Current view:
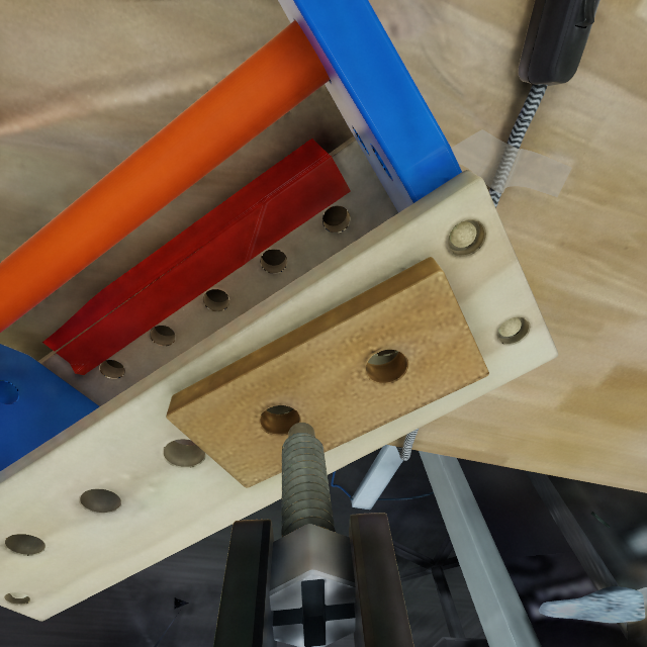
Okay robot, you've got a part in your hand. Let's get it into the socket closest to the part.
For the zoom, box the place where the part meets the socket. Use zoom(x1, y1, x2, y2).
zoom(90, 300, 420, 630)
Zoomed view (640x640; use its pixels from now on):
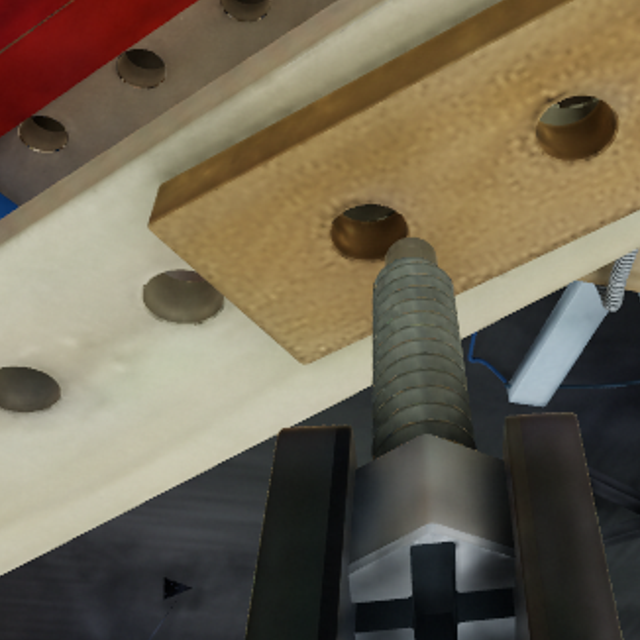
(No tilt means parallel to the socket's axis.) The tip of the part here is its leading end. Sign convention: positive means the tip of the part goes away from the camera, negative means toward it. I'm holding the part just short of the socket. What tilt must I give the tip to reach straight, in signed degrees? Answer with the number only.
-11
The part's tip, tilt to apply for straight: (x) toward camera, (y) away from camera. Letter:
x
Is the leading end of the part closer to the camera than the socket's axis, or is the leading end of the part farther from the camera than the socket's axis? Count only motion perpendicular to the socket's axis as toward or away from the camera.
closer
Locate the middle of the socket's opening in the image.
[369, 234]
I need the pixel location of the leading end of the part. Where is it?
[410, 256]
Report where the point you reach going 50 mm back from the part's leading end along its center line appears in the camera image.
[434, 596]
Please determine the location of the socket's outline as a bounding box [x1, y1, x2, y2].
[330, 205, 408, 261]
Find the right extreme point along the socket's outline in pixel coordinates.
[408, 231]
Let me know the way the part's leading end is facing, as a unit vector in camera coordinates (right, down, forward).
[-0.09, -0.36, 0.93]
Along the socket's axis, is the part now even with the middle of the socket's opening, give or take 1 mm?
no
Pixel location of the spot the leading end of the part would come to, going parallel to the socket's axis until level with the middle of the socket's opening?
[406, 204]
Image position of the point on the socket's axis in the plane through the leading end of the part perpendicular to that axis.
[370, 287]
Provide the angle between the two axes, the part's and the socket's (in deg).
11°
